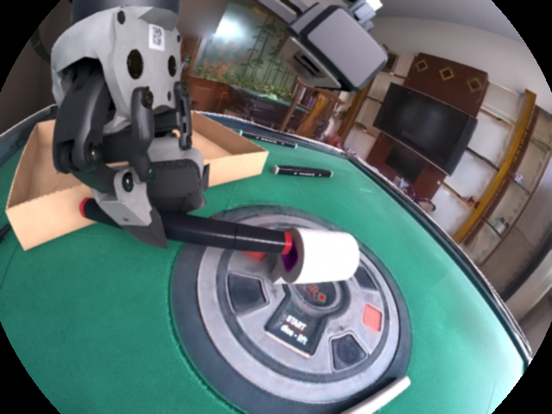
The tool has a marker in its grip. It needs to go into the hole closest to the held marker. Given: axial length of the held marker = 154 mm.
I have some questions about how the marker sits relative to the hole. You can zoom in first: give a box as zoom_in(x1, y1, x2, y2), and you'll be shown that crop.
zoom_in(220, 160, 350, 290)
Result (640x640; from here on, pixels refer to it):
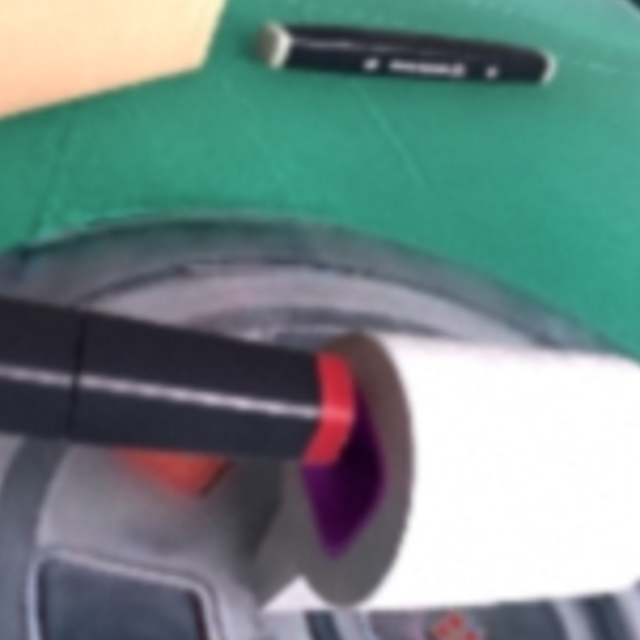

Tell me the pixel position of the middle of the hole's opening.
[340, 469]

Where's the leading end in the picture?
[341, 411]

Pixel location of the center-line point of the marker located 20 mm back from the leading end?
[199, 393]

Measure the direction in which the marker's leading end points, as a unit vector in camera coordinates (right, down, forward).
[0.96, 0.16, 0.22]

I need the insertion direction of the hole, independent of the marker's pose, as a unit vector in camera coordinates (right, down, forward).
[0.91, 0.14, 0.40]

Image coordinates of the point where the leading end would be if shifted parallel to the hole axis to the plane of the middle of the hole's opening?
[349, 412]

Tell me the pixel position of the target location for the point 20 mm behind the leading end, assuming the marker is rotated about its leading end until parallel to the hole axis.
[205, 401]

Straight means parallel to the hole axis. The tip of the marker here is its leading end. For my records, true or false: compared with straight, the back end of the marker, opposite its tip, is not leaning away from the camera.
False

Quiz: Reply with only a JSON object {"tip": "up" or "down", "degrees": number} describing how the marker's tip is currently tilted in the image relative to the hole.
{"tip": "down", "degrees": 3}

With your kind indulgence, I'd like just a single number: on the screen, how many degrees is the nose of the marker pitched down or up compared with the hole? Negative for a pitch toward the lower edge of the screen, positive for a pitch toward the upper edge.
-3°
